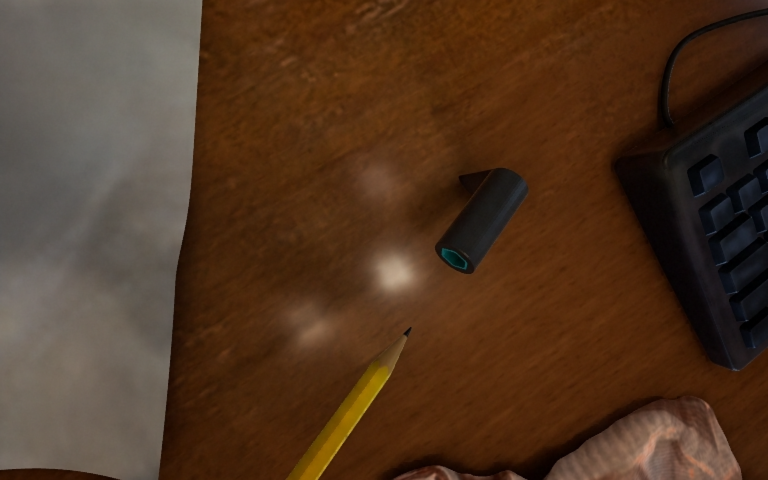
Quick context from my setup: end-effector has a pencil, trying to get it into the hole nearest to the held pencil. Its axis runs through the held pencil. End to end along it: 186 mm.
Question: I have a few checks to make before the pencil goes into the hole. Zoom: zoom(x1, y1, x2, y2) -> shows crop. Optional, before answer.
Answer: zoom(310, 190, 530, 410)
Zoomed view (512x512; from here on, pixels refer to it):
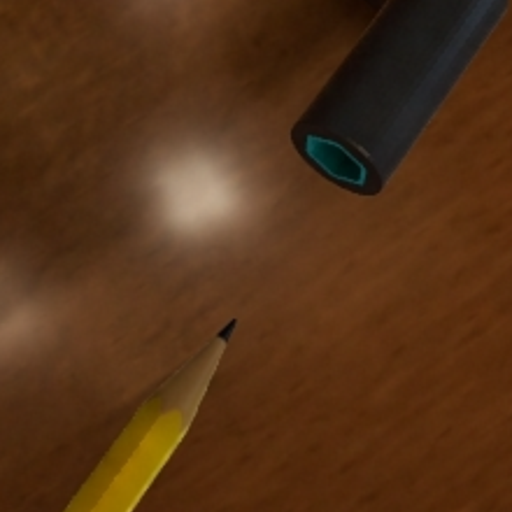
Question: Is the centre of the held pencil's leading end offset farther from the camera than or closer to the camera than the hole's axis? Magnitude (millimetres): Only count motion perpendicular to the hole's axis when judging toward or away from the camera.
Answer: 4.8 mm farther
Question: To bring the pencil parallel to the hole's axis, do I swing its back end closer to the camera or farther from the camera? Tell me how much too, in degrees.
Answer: 10° farther
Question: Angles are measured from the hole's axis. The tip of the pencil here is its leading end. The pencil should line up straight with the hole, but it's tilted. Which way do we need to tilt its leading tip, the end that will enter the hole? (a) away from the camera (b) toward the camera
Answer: b
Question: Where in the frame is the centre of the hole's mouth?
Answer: (335, 160)
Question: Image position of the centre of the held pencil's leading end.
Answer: (236, 318)
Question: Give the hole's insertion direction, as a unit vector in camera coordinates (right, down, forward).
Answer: [0.59, -0.73, 0.34]
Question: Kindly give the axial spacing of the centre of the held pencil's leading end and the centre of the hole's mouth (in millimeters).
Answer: 29.3
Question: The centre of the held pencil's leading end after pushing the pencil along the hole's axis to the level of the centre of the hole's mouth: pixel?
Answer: (338, 176)
